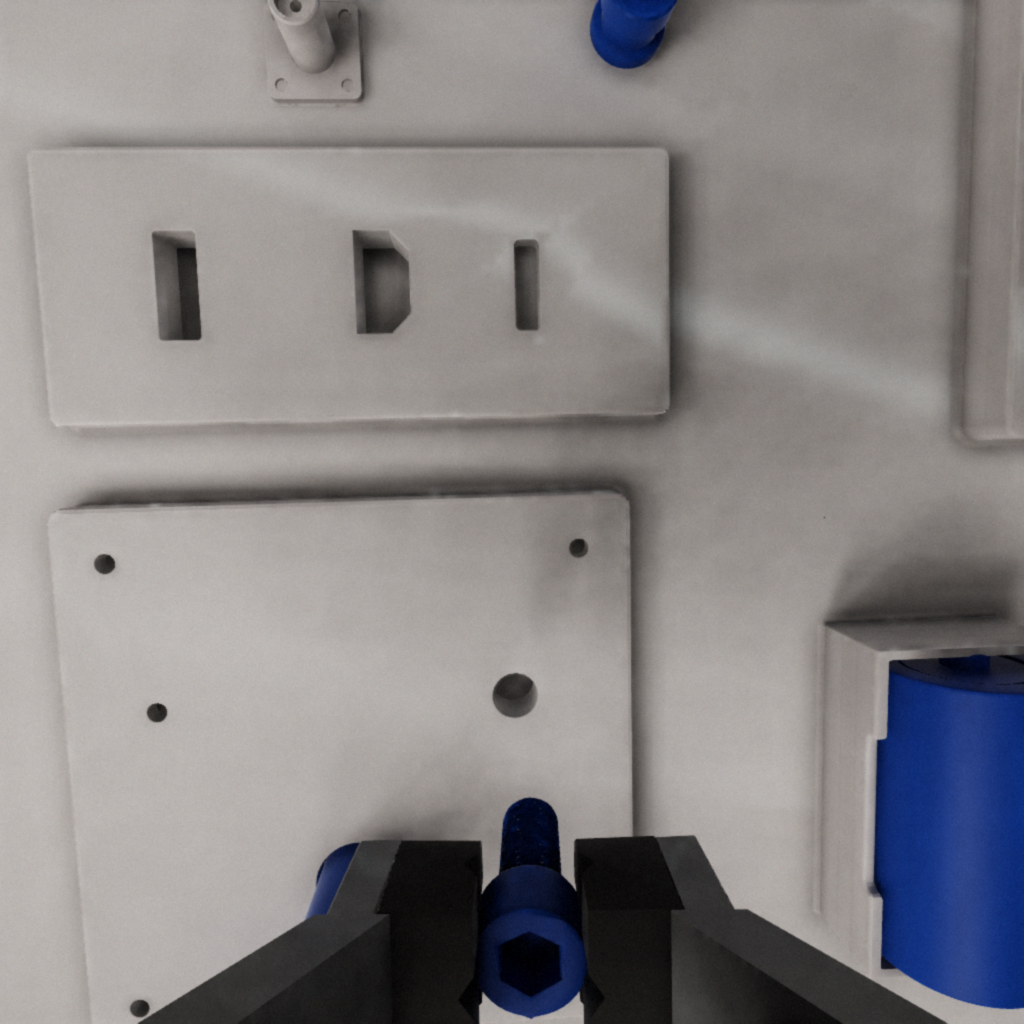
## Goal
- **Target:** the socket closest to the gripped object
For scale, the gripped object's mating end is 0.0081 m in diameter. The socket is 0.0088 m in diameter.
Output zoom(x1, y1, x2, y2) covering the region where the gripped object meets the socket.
zoom(330, 580, 760, 1010)
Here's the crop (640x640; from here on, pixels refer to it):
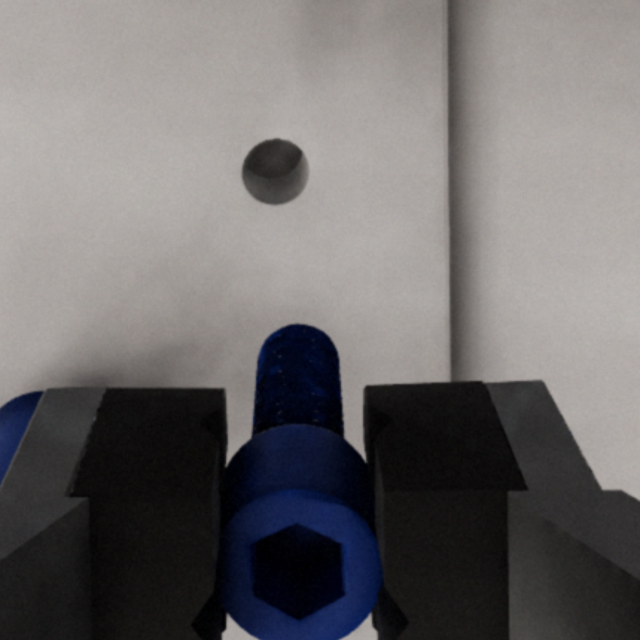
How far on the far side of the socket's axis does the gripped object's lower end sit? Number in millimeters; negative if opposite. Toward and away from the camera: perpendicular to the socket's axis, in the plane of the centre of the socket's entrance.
6.3
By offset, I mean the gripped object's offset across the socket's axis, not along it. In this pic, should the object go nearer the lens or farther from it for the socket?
Nearer
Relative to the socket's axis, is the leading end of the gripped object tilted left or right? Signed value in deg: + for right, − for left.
5
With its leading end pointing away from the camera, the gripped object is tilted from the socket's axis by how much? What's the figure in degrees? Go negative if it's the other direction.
1
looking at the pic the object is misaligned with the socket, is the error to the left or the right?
to the left
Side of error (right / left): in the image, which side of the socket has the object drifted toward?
Left
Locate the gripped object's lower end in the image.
(298, 359)
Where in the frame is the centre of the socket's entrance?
(276, 172)
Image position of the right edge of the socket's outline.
(309, 166)
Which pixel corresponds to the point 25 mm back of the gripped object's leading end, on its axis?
(297, 539)
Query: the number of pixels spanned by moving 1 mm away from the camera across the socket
7.2
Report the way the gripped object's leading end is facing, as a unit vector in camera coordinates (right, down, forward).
[0.03, -0.09, 1.00]
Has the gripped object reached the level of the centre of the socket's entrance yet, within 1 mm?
no
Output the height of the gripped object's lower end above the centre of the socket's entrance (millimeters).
34.9 mm
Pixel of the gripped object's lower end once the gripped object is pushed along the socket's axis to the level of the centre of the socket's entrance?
(276, 218)
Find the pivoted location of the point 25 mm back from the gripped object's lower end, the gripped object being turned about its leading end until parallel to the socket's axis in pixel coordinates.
(326, 540)
